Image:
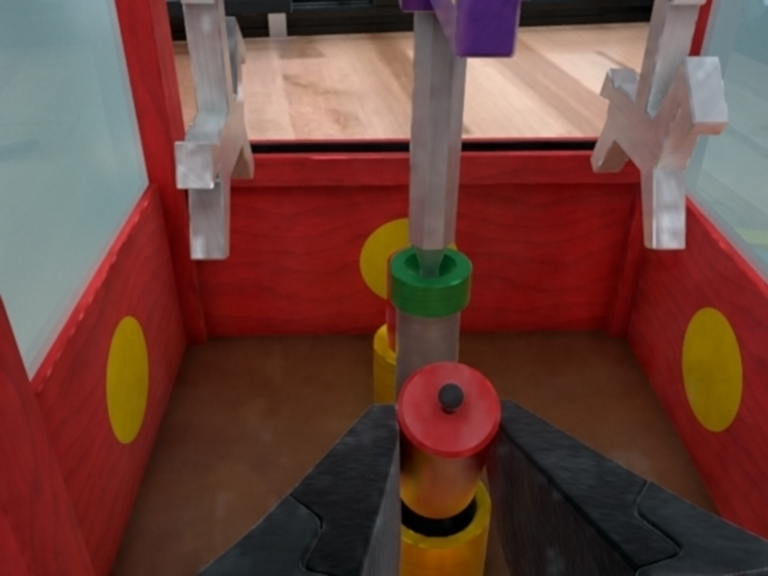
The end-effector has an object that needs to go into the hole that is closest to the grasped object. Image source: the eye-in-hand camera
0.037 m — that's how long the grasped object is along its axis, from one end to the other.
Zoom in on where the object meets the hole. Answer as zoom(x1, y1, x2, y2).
zoom(130, 156, 550, 576)
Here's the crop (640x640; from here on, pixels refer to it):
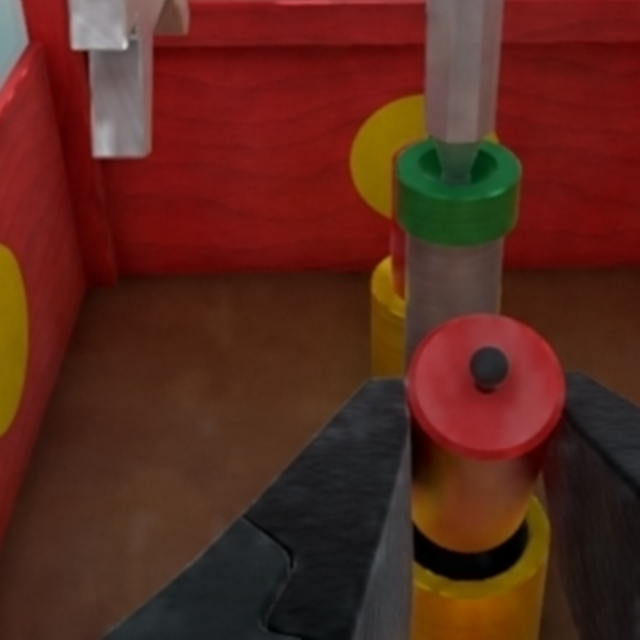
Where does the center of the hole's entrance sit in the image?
x=464, y=525
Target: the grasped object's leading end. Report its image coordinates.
x=466, y=491
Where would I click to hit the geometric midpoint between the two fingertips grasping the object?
x=471, y=428
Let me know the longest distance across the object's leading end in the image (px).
125
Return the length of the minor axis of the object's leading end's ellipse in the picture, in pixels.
120
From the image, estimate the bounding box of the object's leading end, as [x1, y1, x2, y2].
[405, 432, 527, 553]
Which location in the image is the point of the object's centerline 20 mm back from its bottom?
x=477, y=429
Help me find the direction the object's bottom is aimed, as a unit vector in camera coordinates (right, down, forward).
[0.01, 0.53, 0.85]
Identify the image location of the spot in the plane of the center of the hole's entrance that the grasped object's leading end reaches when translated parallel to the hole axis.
x=464, y=529
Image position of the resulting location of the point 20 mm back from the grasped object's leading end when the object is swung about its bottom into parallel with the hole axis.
x=474, y=355
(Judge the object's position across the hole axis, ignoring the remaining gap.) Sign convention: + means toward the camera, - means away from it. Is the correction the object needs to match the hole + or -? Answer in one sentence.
The correction is -.
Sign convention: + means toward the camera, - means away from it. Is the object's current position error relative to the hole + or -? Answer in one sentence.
The error is +.
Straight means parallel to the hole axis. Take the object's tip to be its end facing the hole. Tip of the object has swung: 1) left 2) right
1
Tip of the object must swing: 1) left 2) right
2
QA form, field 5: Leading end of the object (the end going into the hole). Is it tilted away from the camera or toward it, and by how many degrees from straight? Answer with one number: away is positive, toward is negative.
26°
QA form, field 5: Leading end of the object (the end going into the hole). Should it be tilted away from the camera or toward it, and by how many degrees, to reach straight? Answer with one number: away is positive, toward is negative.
-26°
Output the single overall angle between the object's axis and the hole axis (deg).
26
